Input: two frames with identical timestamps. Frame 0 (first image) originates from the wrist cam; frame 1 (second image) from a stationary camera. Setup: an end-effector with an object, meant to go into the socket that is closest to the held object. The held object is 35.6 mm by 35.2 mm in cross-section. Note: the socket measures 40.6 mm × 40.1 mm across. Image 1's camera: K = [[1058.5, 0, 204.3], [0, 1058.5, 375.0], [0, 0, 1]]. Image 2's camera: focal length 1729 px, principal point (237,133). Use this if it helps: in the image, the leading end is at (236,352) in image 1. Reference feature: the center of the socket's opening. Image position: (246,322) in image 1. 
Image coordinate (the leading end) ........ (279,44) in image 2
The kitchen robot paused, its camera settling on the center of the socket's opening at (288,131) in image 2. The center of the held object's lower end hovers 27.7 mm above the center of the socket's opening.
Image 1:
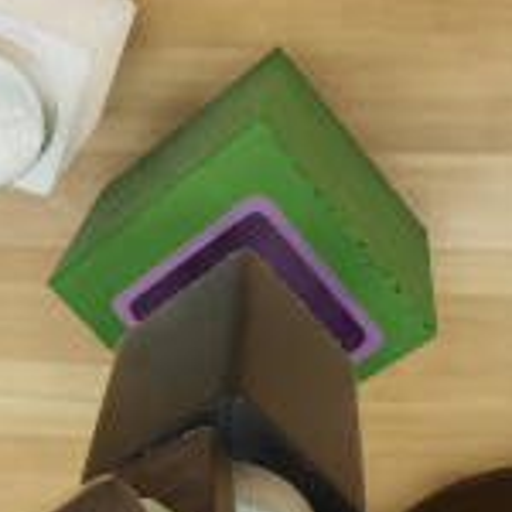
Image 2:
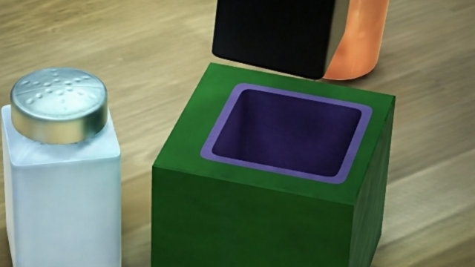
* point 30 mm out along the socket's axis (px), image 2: (293,51)
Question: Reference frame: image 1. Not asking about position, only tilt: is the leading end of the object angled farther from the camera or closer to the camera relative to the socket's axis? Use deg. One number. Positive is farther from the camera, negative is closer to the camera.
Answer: -1
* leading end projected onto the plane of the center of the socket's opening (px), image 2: (274,118)
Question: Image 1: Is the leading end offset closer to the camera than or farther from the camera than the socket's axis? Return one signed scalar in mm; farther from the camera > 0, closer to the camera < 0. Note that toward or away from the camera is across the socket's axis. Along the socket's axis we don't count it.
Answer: -8.4
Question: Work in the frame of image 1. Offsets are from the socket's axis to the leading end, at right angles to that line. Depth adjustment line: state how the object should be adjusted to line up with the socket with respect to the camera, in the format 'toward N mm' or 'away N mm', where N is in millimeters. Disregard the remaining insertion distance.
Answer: away 8.4 mm
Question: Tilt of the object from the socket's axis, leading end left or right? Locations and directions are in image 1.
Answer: left
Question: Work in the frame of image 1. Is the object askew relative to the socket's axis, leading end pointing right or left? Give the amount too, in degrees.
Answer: left, 4 degrees
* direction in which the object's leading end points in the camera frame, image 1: [0.07, -0.54, 0.84]
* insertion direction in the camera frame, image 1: [0.14, -0.52, 0.84]
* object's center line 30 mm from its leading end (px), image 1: (228,440)
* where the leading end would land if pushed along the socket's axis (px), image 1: (250,289)
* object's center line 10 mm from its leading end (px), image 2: (282,16)
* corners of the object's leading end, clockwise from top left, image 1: (113,339), (247,239), (361,364), (227,451)
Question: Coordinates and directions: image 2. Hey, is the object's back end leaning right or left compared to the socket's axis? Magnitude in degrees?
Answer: right, 4 degrees
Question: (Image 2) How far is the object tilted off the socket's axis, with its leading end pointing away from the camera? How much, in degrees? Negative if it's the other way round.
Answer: -1
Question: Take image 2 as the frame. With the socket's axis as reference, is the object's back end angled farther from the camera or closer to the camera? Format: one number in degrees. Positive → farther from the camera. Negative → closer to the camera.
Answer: 1
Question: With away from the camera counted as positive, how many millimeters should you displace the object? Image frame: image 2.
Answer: -7.2 mm
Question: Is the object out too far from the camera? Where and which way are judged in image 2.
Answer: Yes
